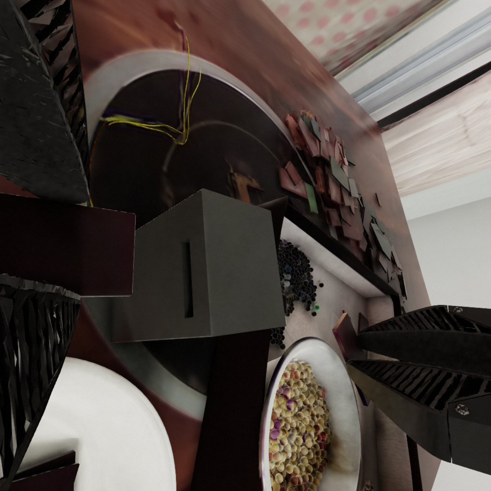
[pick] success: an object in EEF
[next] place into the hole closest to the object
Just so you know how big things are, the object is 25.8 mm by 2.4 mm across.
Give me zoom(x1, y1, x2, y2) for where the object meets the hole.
zoom(0, 140, 270, 410)
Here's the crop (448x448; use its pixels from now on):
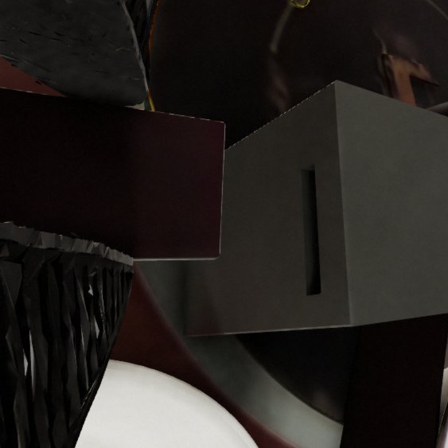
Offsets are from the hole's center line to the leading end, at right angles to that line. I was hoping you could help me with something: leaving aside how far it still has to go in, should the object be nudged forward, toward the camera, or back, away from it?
back
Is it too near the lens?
Yes
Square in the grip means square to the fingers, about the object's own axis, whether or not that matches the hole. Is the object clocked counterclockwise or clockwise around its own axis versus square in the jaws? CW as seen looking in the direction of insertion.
clockwise
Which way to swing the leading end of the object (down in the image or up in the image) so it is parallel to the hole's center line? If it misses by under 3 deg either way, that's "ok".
ok
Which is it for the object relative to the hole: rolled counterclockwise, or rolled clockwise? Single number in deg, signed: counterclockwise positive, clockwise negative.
-3.2
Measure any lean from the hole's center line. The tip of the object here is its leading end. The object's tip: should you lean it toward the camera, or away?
away
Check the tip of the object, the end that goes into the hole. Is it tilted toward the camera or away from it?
Toward the camera
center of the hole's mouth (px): x=310, y=227
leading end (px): x=221, y=189
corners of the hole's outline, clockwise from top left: x=301, y=168, x=314, y=162, x=321, y=293, x=306, y=295
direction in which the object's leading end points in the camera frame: [0.78, 0.10, 0.61]
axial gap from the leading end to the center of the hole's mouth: 21.5 mm
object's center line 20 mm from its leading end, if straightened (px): x=96, y=176
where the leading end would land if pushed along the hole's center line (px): x=317, y=198
